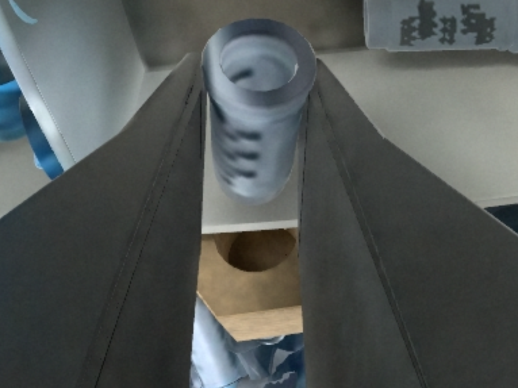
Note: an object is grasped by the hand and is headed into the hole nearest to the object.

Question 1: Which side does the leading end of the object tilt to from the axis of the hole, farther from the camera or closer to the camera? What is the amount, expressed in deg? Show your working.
Leading end at [251, 175]
30 mm back along its center line: [259, 59]
If it were straight, that would be at [226, 74]
The difference has a component of 8.5 px farther from the camera
At about 6.67 px/mm, that's 8.5 / 6.67 = 1.3 mm
Its back end leans asin(1.3 / 30) = 2° that way, so its leading end points closer to the camera
So: 2 deg closer
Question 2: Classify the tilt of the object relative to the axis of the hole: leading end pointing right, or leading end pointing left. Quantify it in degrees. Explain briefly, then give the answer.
Leading end at [251, 175]
30 mm back along its center line: [259, 59]
If it were straight, that would be at [226, 74]
The difference has a component of 36.2 px right
At about 8.1 px/mm, that's 36.2 / 8.1 = 4.5 mm
Its back end leans asin(4.5 / 30) = 9° that way, so its leading end points left
So: 9 deg left
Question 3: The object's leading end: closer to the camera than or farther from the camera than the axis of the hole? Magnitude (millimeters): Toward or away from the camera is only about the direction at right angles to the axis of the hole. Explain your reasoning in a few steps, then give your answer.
Leading end at [251, 175], hole at [255, 230]
Gap along the axis ≈ 11.3 mm
Pushed straight in, it lands at [258, 200]
Its miss has a component of 28.5 px farther from the camera
Scale that way ≈ 5.19 px/mm
Offset = 28.5 / 5.19 = 5.5 mm
So: 5.5 mm farther
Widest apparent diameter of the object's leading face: 70 px
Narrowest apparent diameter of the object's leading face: 61 px
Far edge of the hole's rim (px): [244, 192]
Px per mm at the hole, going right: 5.6
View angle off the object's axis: 29 deg
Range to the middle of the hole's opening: 11.0 cm
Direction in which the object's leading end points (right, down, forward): [-0.10, 0.60, 0.80]
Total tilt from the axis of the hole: 9 deg
